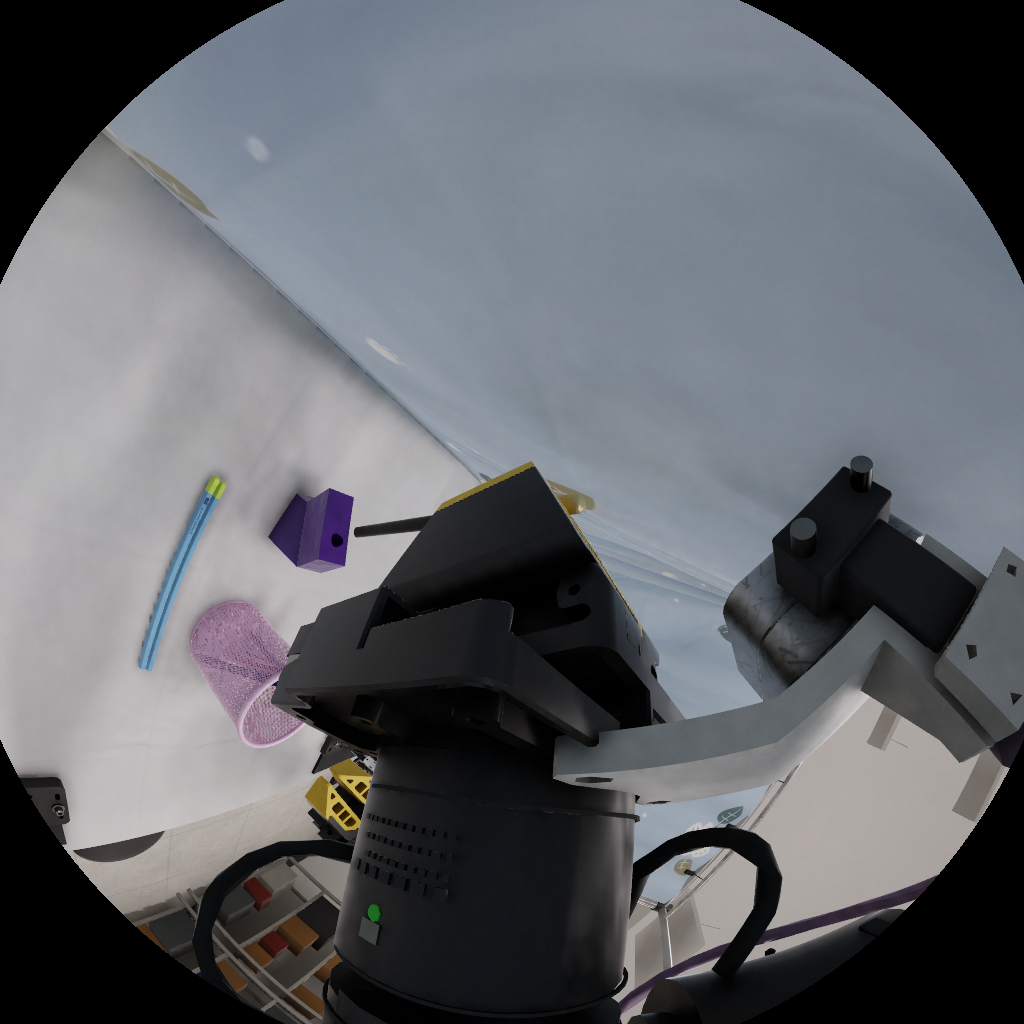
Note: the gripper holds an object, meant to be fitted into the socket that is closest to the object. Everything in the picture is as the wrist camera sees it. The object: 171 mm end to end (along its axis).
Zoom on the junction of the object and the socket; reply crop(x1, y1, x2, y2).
crop(310, 480, 410, 580)
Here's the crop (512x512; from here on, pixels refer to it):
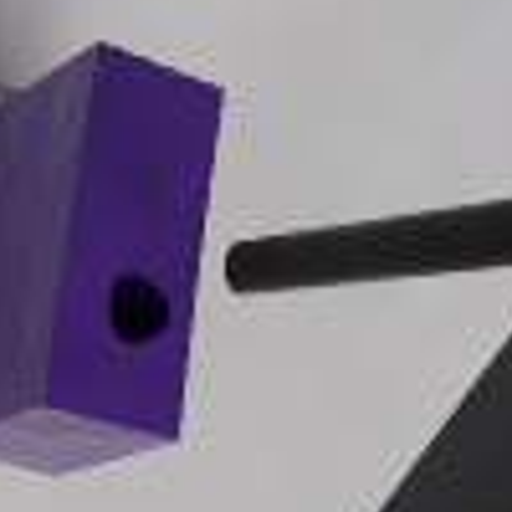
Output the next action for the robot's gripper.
Swing the object's tail end 6 degrees up in the image and 10 degrees away from the camera, pivoting on its leading end. Move the object 4 mm towards the camera. Then push it straight in.
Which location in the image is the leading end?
x=247, y=268
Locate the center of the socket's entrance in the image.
x=138, y=309
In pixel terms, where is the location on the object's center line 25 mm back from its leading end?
x=333, y=257
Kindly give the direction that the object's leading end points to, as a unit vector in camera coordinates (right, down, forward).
[-0.74, 0.10, 0.67]
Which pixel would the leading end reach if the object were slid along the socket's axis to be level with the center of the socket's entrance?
x=163, y=302
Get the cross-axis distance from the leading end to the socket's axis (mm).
4
